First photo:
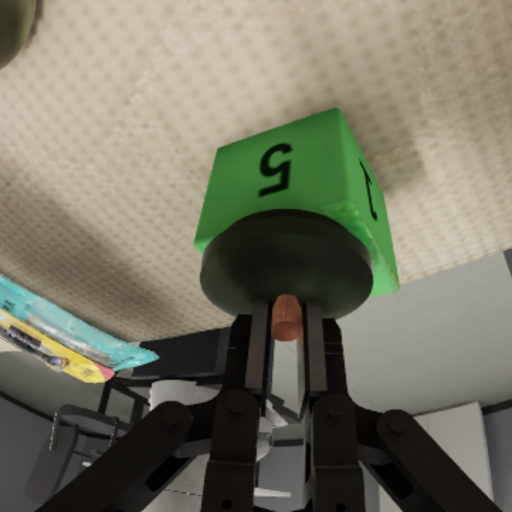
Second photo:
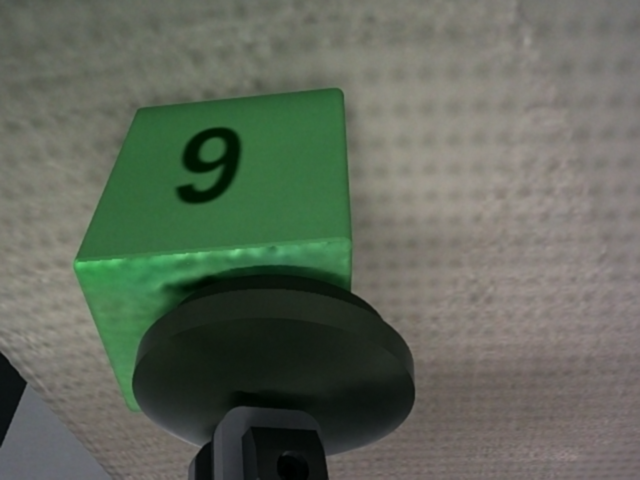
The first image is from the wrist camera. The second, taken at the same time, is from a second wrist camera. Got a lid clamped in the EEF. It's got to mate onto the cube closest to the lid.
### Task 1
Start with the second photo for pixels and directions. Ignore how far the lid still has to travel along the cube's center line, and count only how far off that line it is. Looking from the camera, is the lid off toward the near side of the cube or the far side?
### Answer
Near side
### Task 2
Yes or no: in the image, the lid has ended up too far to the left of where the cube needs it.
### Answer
No
